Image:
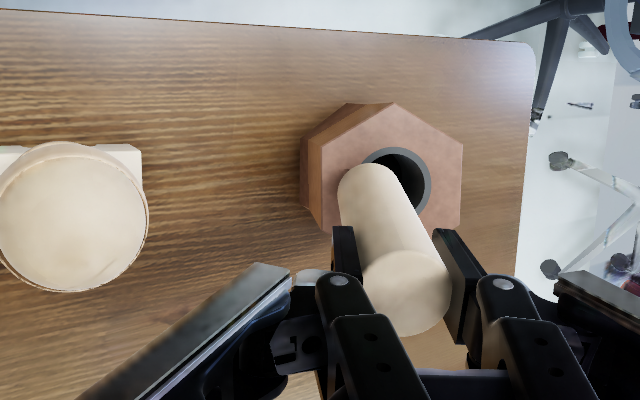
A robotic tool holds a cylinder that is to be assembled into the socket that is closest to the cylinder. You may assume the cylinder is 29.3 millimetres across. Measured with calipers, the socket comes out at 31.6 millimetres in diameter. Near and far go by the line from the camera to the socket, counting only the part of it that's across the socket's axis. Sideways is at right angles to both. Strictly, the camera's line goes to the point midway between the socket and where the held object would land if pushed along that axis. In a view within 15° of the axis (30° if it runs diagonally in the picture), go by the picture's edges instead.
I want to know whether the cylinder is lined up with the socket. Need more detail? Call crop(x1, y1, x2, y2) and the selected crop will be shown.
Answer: crop(240, 100, 480, 340)
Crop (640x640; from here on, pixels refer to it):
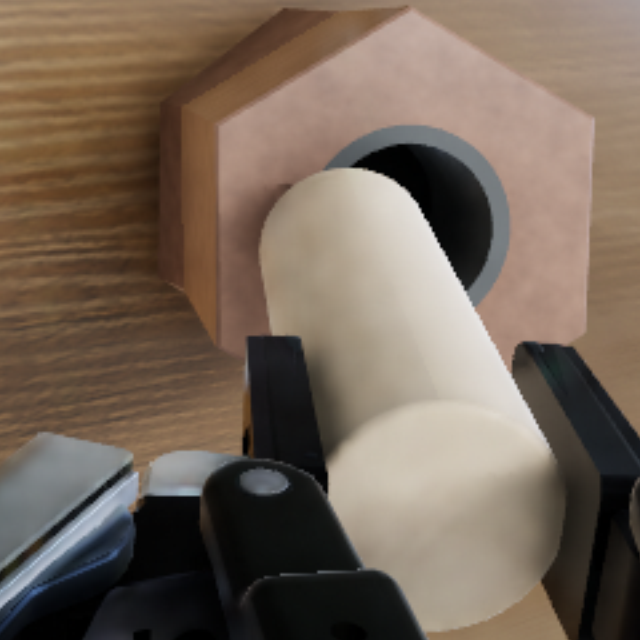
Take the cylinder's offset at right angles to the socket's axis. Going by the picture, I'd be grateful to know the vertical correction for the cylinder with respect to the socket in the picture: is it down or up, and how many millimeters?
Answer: Up, 8.0 mm
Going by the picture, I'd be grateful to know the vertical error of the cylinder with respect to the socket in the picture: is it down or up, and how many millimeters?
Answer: Down, 8.0 mm
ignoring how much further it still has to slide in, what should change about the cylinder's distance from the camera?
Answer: make it farther
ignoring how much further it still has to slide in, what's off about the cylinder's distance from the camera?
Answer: it's too close
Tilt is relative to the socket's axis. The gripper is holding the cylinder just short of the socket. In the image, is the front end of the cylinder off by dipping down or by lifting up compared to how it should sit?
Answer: up
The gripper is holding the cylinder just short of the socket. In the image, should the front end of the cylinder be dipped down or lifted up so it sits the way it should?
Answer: down
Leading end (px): (343, 247)
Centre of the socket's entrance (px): (406, 232)
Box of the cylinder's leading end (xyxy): [259, 166, 427, 325]
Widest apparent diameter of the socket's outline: 178 px
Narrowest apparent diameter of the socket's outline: 169 px
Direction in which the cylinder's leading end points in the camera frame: [-0.02, -0.35, 0.94]
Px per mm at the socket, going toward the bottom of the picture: 5.6
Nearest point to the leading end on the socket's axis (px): (413, 236)
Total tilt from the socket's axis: 12°
